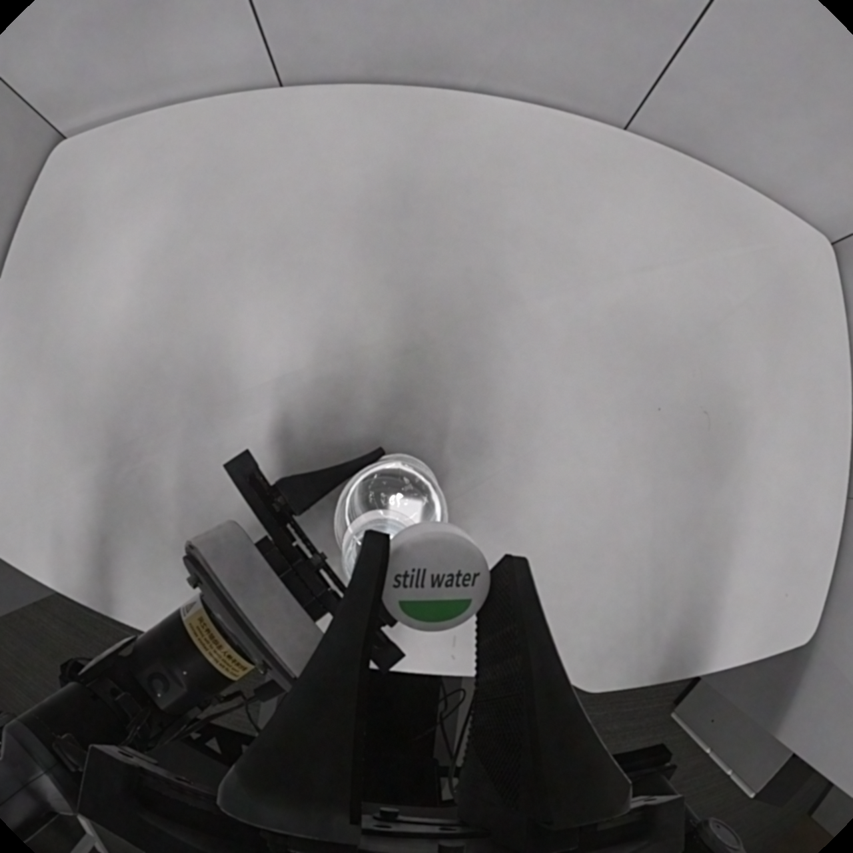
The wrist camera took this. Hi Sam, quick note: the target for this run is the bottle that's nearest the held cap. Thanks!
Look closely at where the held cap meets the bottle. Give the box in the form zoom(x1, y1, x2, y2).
zoom(290, 390, 580, 680)
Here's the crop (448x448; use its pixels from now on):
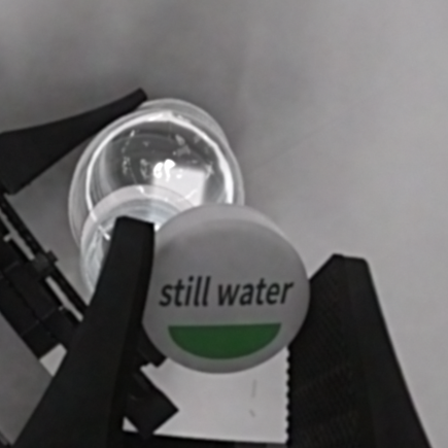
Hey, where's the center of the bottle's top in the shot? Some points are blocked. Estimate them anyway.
(138,270)
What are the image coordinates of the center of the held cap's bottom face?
(217,278)
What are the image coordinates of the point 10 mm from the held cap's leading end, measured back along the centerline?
(225,298)
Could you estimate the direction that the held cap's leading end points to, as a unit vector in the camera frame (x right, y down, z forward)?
[-0.13, -0.02, 0.99]
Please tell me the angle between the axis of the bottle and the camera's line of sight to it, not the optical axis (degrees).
19
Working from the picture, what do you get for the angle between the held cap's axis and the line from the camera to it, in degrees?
23
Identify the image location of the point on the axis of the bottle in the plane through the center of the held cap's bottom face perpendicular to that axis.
(132,293)
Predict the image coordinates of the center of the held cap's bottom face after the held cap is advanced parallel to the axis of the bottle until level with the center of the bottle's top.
(214,256)
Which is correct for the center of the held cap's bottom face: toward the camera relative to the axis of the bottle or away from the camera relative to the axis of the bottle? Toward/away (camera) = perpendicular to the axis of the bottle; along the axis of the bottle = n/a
toward
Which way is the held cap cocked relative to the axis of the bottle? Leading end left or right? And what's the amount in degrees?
6 degrees left
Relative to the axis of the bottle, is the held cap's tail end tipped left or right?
right
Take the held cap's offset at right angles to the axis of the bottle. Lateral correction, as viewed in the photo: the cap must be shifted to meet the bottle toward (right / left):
Left
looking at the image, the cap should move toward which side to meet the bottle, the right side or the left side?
the left side
